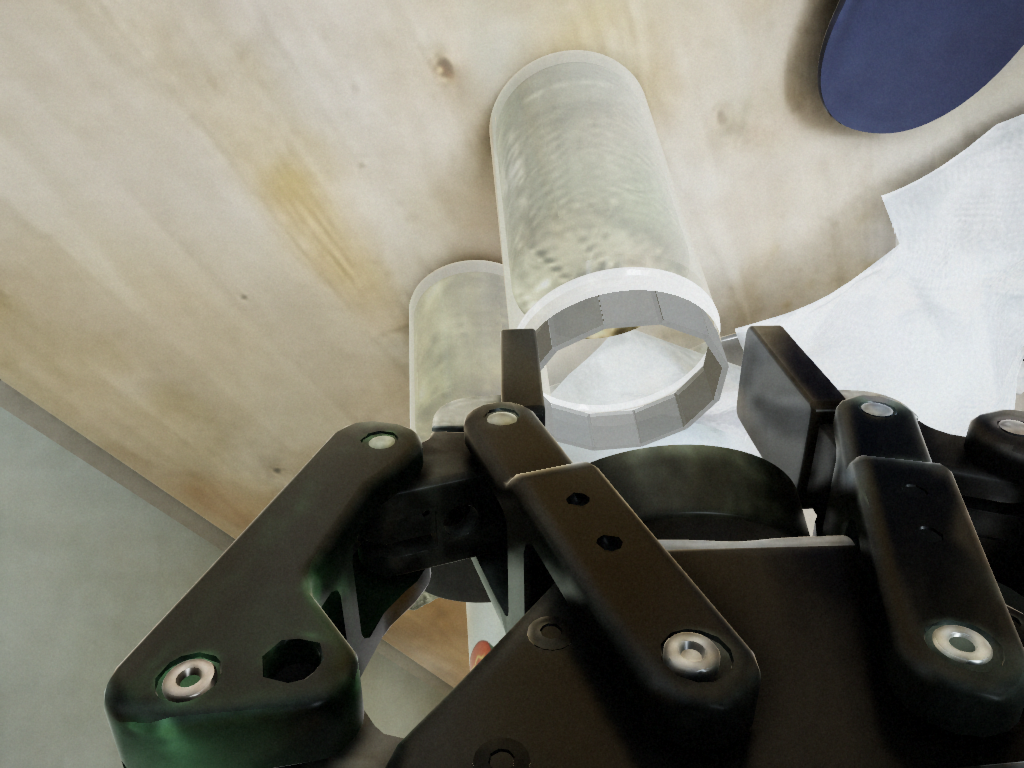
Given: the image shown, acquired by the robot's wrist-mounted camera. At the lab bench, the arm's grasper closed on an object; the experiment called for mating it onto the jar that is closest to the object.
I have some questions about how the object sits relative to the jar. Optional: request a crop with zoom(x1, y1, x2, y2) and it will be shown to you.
zoom(310, 190, 820, 700)
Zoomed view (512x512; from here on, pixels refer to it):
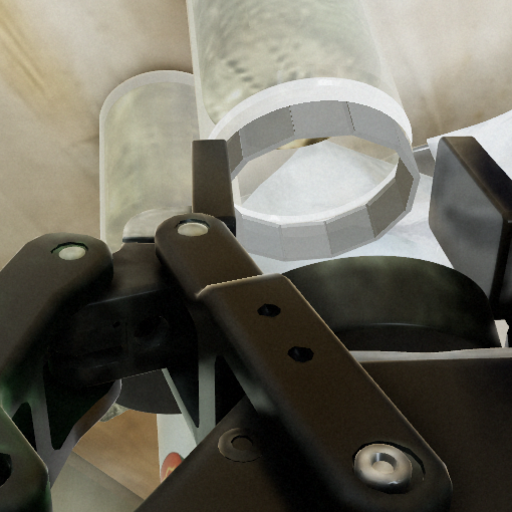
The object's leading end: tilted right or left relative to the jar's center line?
right
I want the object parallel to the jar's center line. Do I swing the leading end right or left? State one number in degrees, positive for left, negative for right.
4
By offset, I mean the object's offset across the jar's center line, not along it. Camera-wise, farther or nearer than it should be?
Nearer
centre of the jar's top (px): [315, 203]
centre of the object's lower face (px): [351, 333]
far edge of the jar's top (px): [329, 258]
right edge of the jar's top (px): [419, 179]
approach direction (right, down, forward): [-0.09, -0.77, 0.64]
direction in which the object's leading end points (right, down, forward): [-0.03, -0.77, 0.64]
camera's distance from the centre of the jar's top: 17.5 cm
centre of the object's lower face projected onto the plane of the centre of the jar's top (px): [318, 197]
